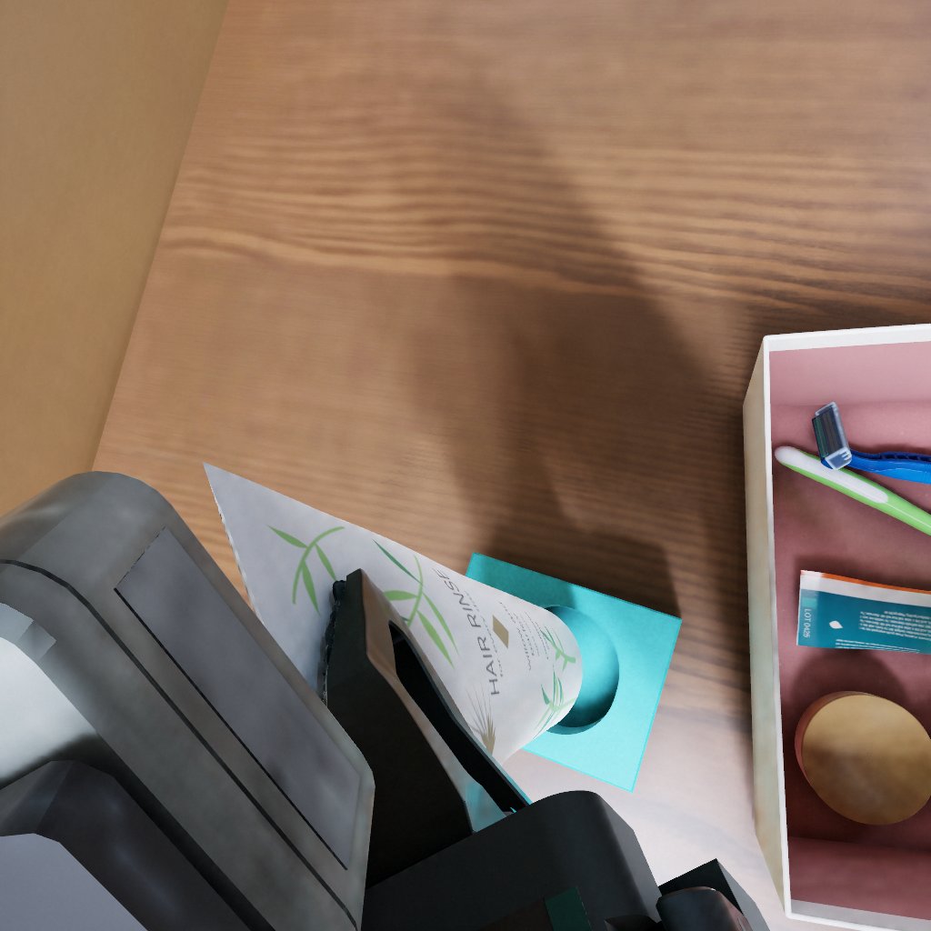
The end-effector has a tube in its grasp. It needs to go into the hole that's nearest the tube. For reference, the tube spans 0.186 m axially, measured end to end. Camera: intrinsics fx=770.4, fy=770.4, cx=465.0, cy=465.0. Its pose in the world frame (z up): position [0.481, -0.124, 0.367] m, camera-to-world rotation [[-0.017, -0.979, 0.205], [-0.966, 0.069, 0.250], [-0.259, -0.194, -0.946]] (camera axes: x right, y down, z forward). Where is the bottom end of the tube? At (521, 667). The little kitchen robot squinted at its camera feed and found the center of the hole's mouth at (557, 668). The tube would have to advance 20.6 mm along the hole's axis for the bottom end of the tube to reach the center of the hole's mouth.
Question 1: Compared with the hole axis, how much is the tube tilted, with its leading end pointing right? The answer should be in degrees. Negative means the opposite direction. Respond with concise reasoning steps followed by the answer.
Leading end at (521, 667)
50 mm back along its center line: (487, 665)
If it were straight, that would be at (492, 676)
The difference has a component of 5.2 px left
At about 2.96 px/mm, that's 5.2 / 2.96 = 1.8 mm
Its tail end leans asin(1.8 / 50) = 2° that way, so its leading end points right
Answer: +2
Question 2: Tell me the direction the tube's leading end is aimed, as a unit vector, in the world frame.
[-0.07, -0.03, -1.00]
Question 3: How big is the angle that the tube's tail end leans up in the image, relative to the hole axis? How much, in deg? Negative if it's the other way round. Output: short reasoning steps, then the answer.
Leading end at (521, 667)
50 mm back along its center line: (487, 665)
If it were straight, that would be at (492, 676)
The difference has a component of 11.0 px up in the image
At about 3.14 px/mm, that's 11.0 / 3.14 = 3.5 mm
Its tail end leans asin(3.5 / 50) = 4° that way, so its leading end points down in the image
Answer: +4
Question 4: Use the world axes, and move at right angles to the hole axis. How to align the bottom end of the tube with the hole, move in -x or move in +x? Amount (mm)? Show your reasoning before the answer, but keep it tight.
Move right ≈ 11.3 mm, along [-0.02, -1.00, 0.00]
Move down in the image ≈ 1.2 mm, along [-1.00, 0.02, 0.00]
x: 11.3 × -0.02 + 1.2 × -1.0 = -1.4 mm
Answer: 1.4 mm -x
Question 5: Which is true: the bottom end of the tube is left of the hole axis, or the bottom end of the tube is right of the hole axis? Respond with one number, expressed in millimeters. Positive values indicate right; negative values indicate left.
-11.3
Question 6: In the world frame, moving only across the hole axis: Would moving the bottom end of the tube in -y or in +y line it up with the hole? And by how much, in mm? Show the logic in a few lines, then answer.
Move right ≈ 11.3 mm, along [-0.02, -1.00, 0.00]
Move down in the image ≈ 1.2 mm, along [-1.00, 0.02, 0.00]
y: 11.3 × -1.0 + 1.2 × 0.02 = -11.3 mm
Answer: 11.3 mm -y
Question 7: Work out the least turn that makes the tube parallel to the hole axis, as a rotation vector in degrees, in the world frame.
[2, -4, 0]
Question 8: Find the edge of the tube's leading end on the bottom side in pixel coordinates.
(521, 733)
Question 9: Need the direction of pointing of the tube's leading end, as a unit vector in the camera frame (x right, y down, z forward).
[0.29, 0.26, 0.92]
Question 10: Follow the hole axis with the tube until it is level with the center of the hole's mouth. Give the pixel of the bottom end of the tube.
(530, 665)
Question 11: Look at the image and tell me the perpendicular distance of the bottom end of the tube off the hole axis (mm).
11.3
